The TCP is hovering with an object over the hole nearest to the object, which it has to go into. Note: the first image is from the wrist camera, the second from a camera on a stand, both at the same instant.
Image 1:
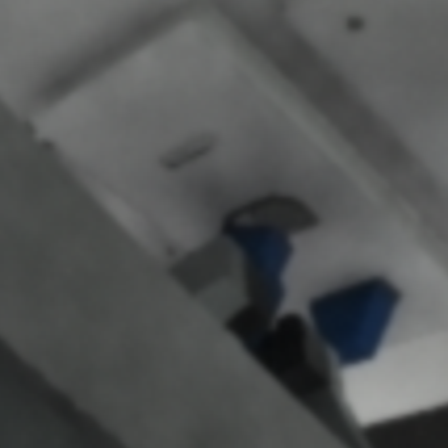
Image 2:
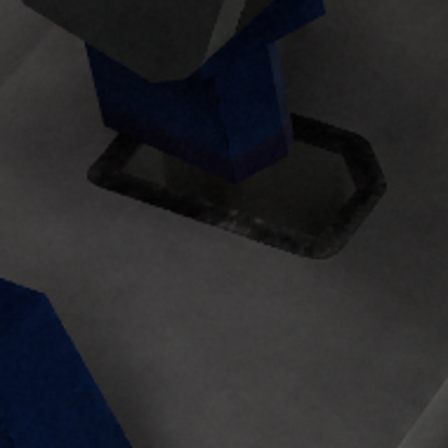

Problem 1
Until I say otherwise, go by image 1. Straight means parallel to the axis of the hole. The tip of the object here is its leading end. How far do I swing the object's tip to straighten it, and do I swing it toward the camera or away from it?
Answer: 2°, away from the camera
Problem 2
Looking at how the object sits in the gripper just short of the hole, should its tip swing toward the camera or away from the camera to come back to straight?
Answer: Its tip should swing 2° away from the camera.
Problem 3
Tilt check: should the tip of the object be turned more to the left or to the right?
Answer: left
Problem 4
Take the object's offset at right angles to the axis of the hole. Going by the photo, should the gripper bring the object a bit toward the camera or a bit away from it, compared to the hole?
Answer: A bit toward the camera, 2.6 mm.
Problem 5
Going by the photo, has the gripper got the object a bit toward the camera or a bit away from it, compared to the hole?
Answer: A bit away from the camera, 2.6 mm.
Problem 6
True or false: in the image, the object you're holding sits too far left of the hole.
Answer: True
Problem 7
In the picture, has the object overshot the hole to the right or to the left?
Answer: It has overshot to the left.
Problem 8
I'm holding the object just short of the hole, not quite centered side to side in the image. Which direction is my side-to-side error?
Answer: Leftward.
